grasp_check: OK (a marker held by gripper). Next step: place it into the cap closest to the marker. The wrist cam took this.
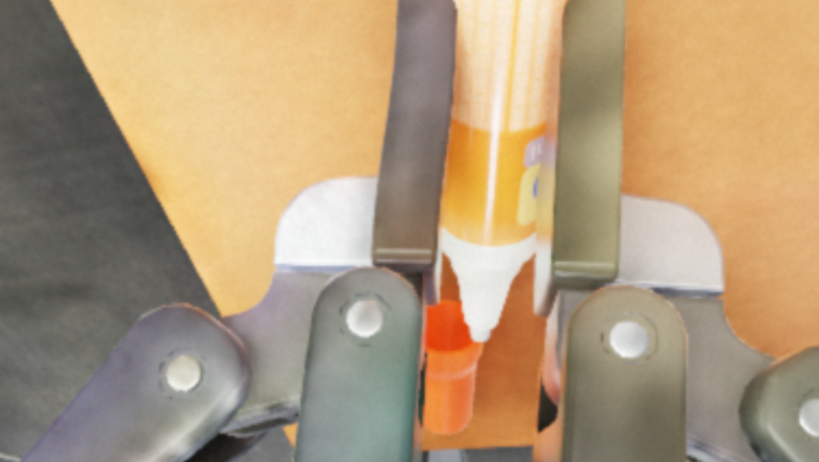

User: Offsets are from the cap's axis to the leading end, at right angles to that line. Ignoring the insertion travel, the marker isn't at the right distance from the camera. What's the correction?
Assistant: Move it farther from the camera.
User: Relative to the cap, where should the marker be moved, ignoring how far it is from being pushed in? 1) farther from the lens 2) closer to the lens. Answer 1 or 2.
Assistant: 1
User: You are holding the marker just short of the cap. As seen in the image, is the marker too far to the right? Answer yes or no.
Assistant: Yes
